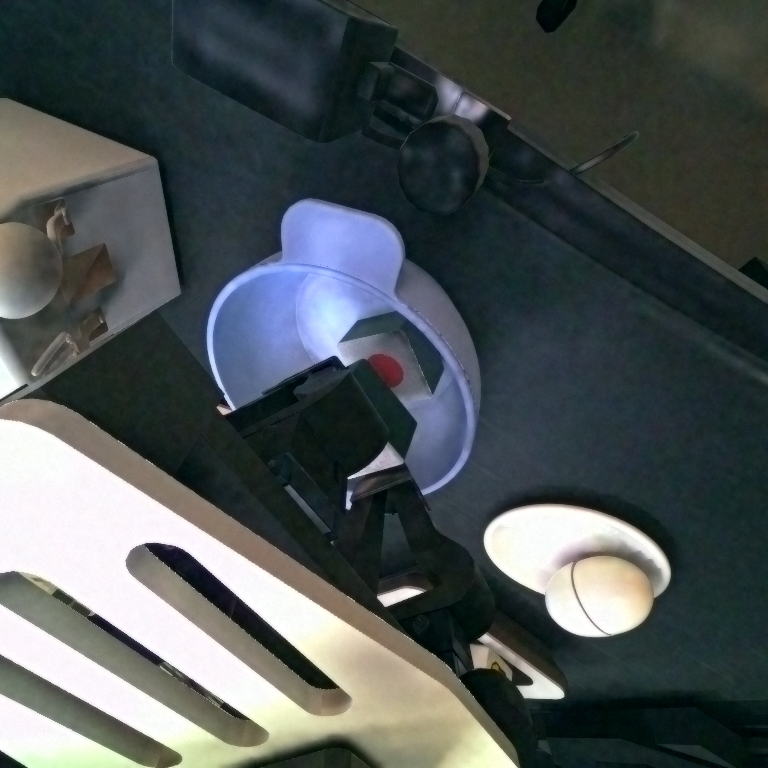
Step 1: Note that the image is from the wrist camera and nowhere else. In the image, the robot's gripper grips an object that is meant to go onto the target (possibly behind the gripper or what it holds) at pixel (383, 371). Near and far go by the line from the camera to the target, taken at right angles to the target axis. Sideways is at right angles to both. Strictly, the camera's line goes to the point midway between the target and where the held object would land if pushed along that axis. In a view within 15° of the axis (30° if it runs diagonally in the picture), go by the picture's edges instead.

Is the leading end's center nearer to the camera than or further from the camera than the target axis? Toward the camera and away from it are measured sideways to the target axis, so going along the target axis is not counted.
Further
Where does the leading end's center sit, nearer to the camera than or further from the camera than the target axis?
Further
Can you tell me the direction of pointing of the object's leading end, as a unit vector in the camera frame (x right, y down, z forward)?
[0.30, -0.60, 0.75]
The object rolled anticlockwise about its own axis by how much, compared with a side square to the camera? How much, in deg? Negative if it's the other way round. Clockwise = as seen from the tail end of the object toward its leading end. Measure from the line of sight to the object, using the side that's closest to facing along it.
-30
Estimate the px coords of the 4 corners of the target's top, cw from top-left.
(334,344), (402,329), (433,399), (368,406)
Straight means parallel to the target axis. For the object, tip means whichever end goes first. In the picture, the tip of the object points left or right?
left
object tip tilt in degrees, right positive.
-3
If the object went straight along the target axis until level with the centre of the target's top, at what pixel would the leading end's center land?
(379,377)
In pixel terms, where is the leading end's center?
(361,405)
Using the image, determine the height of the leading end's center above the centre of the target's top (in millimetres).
20.3
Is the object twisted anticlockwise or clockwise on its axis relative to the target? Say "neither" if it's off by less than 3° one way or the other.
Anticlockwise
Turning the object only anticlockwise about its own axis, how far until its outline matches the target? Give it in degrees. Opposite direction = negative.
-13
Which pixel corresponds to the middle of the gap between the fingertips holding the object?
(353,410)
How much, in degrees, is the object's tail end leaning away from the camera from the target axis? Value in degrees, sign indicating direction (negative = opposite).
-3
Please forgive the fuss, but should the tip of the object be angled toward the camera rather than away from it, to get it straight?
Yes
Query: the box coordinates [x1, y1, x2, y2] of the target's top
[334, 329, 433, 406]
